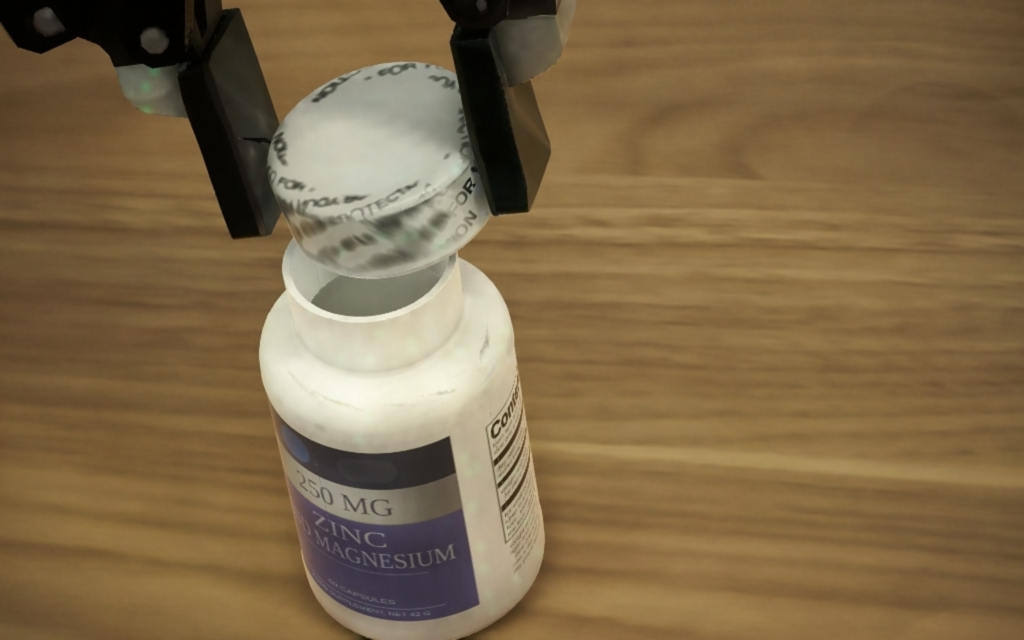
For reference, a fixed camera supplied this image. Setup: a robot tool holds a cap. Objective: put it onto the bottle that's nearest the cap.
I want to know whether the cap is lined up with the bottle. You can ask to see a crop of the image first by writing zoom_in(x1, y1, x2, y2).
zoom_in(230, 30, 650, 450)
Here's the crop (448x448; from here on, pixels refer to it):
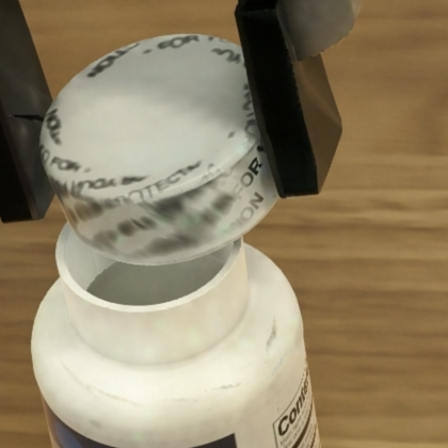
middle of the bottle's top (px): (148, 243)
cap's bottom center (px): (180, 185)
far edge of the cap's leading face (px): (167, 111)
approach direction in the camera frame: [0.11, 0.69, 0.72]
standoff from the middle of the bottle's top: 4 mm
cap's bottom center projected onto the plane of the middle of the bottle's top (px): (183, 202)
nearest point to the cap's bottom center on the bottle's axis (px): (145, 226)
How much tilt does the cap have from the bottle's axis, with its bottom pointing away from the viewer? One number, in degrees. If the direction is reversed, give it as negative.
-3
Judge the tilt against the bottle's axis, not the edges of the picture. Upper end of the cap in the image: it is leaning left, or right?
left
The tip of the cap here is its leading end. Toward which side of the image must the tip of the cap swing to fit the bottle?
Left
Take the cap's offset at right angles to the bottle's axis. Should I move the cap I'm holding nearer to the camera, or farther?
I should move it nearer.
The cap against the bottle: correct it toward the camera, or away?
toward the camera
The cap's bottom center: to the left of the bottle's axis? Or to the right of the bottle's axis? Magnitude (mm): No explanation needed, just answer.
7 mm right
